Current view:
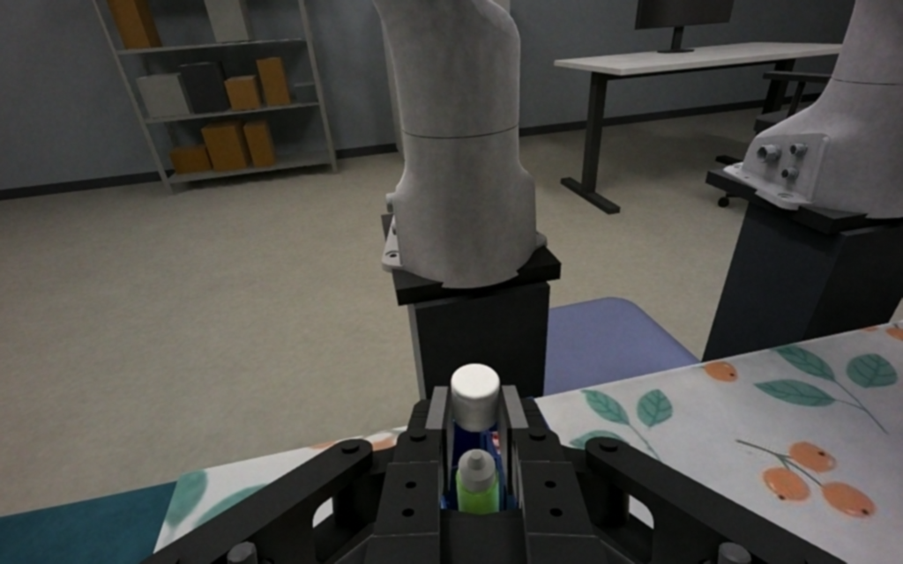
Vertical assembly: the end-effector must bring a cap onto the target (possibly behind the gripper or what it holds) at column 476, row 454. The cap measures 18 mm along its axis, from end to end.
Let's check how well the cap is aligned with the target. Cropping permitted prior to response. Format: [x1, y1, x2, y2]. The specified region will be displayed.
[390, 350, 530, 490]
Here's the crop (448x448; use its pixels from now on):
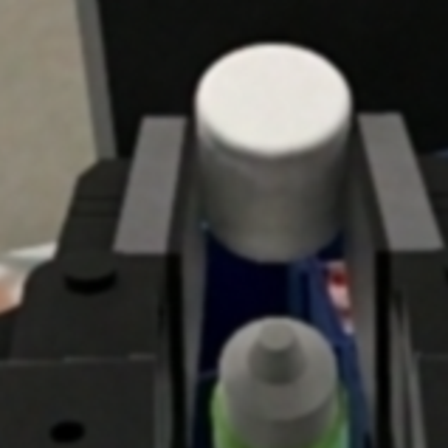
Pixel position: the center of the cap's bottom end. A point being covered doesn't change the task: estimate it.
(274, 204)
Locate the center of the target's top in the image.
(276, 334)
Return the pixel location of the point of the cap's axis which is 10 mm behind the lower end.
(273, 145)
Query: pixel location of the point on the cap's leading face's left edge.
(200, 205)
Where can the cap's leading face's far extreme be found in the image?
(271, 149)
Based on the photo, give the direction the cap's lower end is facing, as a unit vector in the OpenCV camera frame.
[0.04, 0.85, 0.52]
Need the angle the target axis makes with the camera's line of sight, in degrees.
38
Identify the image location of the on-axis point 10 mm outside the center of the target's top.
(273, 281)
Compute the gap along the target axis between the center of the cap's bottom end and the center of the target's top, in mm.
19.5
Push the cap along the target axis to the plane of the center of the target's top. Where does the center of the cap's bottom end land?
(279, 310)
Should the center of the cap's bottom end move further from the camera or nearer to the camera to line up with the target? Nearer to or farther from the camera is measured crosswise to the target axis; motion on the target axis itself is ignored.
Nearer
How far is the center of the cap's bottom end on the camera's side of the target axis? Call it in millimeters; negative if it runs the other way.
-3.6
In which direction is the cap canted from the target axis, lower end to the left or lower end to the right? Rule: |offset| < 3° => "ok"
ok
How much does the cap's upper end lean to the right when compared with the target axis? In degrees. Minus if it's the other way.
2
